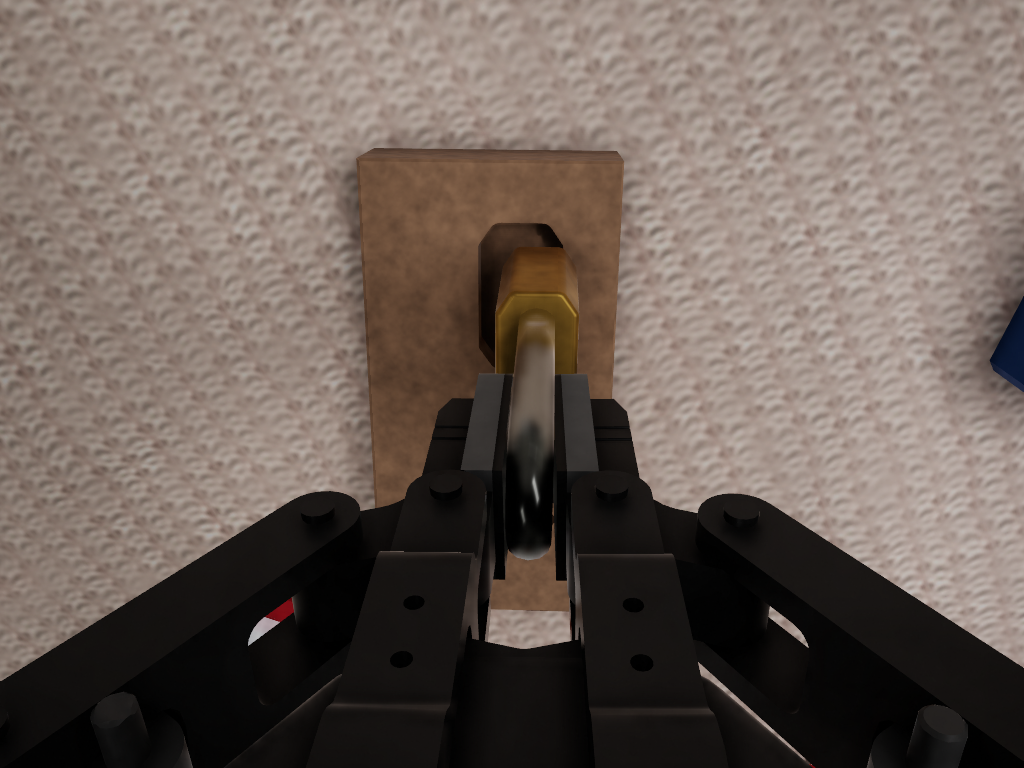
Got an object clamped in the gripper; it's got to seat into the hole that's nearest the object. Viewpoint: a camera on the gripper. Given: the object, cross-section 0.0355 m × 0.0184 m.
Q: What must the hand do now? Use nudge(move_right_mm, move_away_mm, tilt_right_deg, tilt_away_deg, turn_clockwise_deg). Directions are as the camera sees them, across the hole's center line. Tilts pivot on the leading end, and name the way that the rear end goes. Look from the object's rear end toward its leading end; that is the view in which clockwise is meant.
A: nudge(-5.0, -2.7, 0, -6, 0)
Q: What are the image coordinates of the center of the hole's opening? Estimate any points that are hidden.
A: x=520, y=298
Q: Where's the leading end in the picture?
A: x=538, y=312
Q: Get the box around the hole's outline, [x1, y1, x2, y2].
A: [478, 223, 563, 369]
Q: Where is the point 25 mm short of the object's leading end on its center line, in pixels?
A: x=536, y=354
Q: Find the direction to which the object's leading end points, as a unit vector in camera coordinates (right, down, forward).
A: [0.05, -0.46, 0.89]
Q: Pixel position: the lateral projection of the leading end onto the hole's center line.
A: x=520, y=301
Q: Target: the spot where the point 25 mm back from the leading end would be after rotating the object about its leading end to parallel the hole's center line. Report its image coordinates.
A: x=537, y=343
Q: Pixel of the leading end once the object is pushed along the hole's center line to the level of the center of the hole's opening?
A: x=538, y=309
